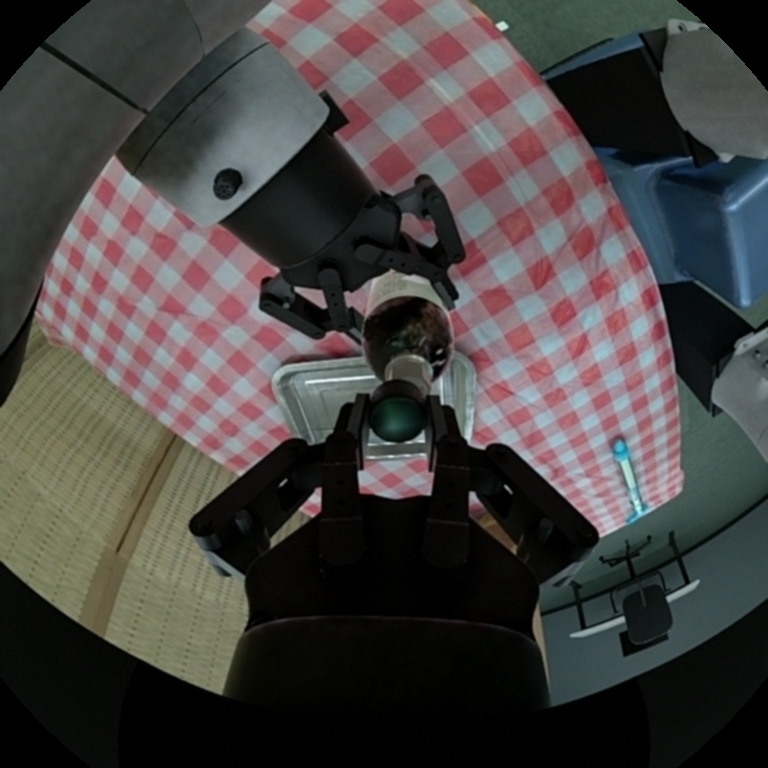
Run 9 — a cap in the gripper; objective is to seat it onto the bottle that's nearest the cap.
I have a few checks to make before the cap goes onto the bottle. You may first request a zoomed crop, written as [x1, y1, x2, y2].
[340, 350, 450, 460]
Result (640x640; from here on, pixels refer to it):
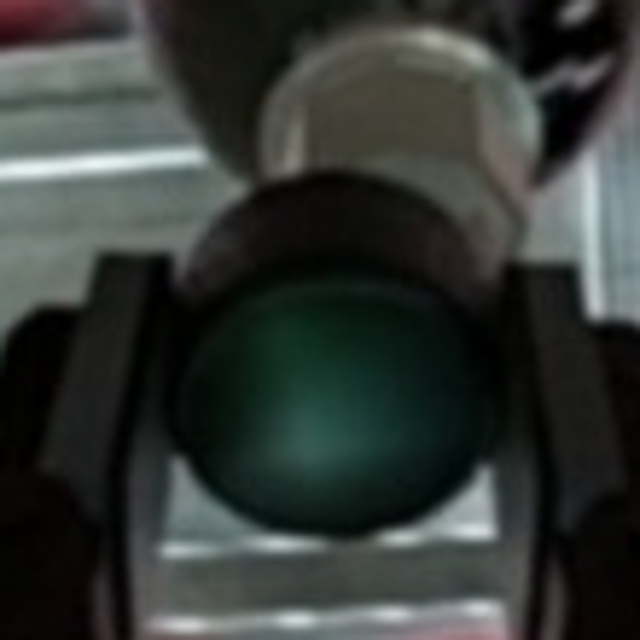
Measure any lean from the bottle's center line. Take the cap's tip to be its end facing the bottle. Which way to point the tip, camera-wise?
Toward the camera.
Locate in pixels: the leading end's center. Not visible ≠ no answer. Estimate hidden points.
(337, 311)
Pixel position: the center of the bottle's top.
(404, 240)
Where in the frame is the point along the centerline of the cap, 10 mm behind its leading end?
(335, 369)
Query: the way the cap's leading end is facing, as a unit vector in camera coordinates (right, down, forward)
[0.05, -0.46, 0.89]
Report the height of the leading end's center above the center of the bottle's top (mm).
10.5
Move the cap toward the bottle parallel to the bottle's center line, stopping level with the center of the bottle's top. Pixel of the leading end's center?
(337, 238)
